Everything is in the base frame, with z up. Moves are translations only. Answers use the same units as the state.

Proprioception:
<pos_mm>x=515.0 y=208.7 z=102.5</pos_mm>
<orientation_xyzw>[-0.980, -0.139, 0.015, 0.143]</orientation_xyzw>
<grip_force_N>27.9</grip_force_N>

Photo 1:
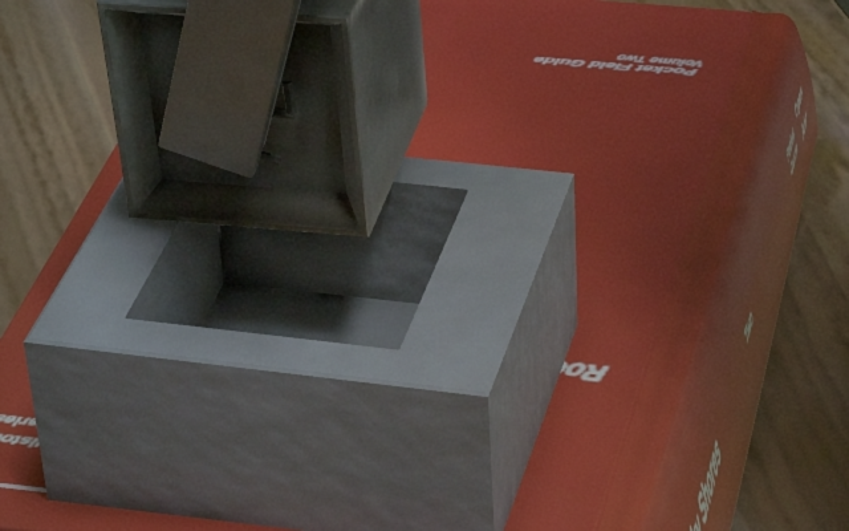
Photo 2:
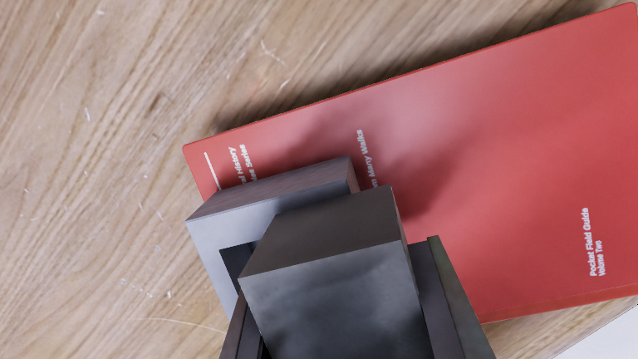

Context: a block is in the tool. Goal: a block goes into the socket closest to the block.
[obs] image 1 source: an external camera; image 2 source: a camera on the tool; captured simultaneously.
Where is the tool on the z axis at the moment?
102.5 mm

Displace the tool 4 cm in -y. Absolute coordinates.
x=515.0 y=168.7 z=102.5

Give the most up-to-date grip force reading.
27.9 N

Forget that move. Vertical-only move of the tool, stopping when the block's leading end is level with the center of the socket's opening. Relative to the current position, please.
x=0.0 y=0.0 z=-1.7
